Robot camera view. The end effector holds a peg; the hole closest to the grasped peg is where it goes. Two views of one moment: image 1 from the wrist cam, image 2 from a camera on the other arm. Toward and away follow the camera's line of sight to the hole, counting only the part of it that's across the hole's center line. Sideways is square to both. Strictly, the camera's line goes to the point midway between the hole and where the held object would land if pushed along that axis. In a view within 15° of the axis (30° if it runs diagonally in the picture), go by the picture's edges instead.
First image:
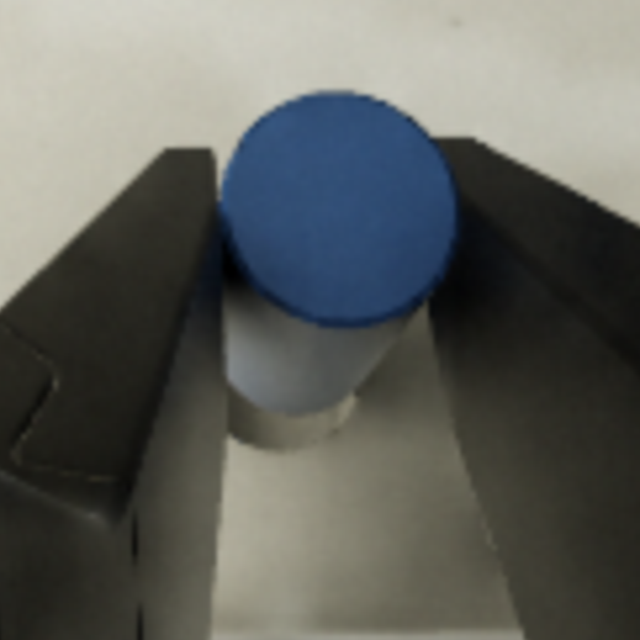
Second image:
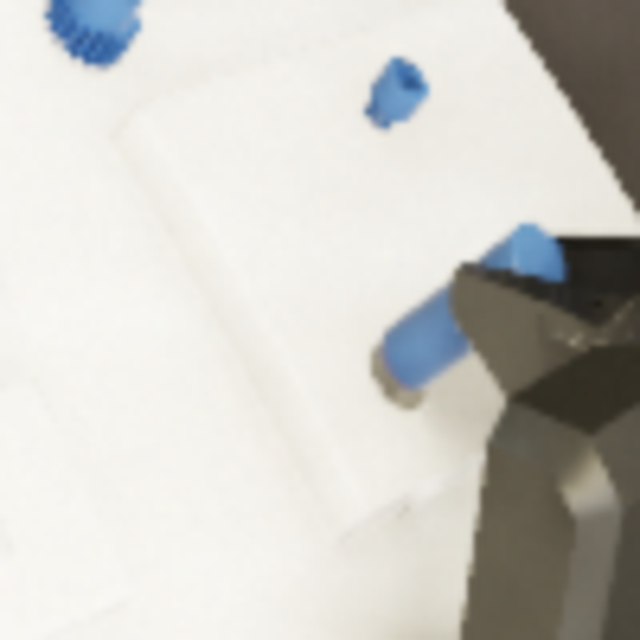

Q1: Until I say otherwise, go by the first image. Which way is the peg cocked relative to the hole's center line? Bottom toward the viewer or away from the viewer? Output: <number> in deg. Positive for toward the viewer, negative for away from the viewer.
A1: -8
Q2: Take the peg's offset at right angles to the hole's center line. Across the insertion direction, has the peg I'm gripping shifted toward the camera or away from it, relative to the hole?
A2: It has shifted away from the camera.
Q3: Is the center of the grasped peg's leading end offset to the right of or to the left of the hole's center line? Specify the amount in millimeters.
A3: 0.5 mm right
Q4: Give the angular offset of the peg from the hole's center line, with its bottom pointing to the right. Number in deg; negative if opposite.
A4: 0
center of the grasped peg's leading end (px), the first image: x=293, y=330
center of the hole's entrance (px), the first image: x=276, y=361
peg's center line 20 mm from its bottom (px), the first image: x=308, y=289
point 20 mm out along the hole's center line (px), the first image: x=301, y=296
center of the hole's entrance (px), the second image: x=398, y=375
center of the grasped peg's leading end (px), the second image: x=406, y=356
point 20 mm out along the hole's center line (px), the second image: x=448, y=325
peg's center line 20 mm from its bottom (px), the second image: x=458, y=318
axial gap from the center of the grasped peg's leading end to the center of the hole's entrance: 3.5 mm
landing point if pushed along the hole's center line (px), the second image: x=397, y=365
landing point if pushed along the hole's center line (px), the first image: x=289, y=340
